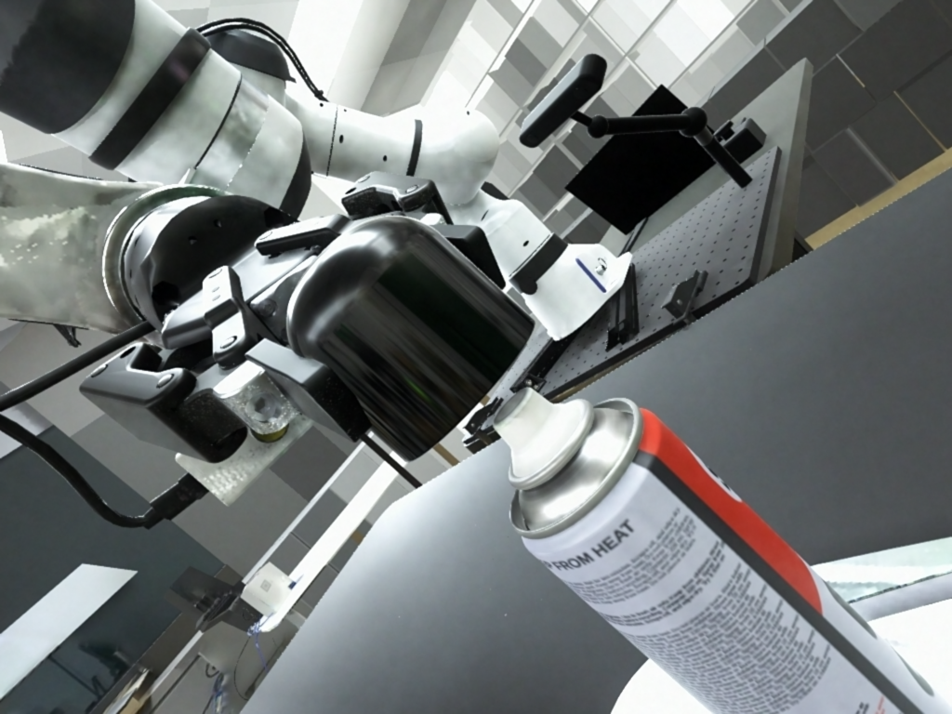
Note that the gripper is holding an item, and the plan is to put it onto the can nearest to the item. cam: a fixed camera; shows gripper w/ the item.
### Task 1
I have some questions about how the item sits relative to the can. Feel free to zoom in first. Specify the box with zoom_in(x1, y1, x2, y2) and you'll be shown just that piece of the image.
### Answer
zoom_in(310, 220, 590, 500)
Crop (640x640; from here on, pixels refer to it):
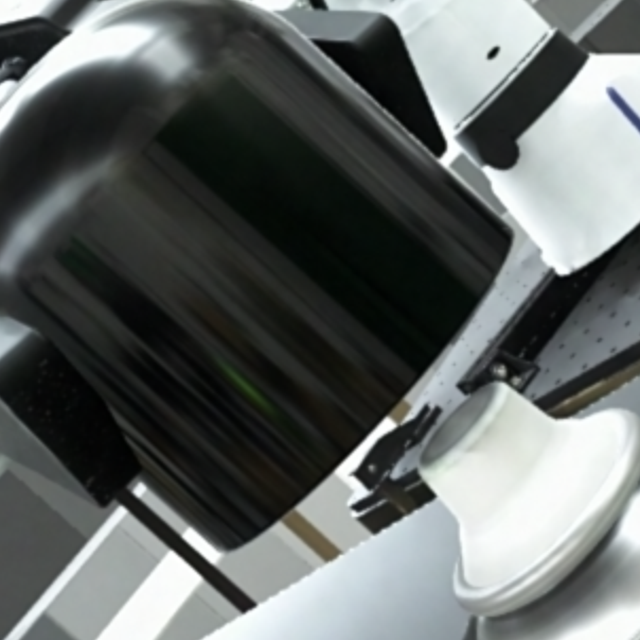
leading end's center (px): (363, 386)
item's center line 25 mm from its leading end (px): (214, 248)
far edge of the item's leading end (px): (346, 366)
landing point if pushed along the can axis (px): (430, 448)
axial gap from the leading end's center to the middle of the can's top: 12 mm
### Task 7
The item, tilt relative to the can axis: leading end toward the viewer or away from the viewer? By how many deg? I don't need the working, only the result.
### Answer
0 degrees
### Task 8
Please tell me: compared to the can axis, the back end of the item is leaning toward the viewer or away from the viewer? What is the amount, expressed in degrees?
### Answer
0 degrees
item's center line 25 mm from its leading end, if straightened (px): (215, 247)
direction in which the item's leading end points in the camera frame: [0.73, 0.68, 0.11]
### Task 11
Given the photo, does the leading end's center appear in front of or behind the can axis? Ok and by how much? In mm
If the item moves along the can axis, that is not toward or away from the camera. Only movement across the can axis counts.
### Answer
behind, 2 mm
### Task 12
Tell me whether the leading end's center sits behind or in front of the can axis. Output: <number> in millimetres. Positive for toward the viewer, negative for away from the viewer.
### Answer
-2
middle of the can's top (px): (456, 424)
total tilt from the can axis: 0 degrees
